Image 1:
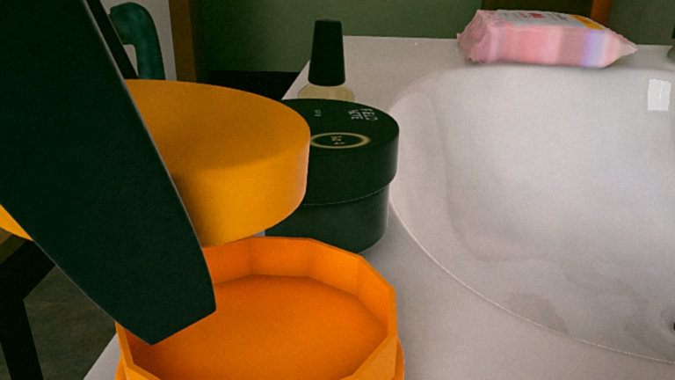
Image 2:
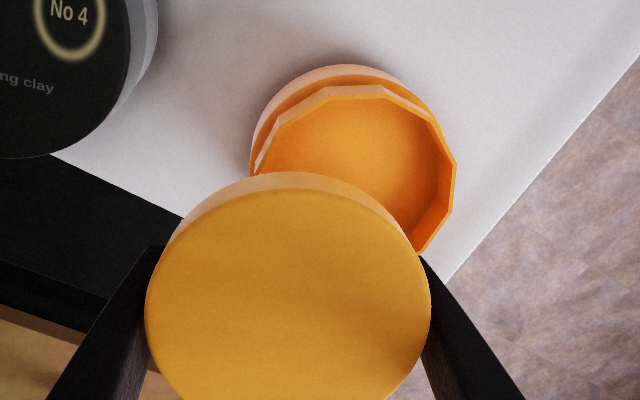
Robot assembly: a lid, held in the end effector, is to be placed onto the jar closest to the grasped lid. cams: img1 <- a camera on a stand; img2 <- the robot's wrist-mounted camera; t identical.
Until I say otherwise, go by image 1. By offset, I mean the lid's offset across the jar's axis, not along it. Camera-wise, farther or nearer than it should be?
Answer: Farther

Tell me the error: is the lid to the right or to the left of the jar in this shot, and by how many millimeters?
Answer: To the left, 22.7 millimeters

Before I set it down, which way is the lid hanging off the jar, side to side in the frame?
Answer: Left

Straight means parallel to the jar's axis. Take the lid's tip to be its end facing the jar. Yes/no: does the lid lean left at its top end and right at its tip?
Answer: no

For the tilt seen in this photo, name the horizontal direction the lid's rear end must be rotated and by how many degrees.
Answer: Left, 5.4°

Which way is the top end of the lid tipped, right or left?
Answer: It's tipped right.
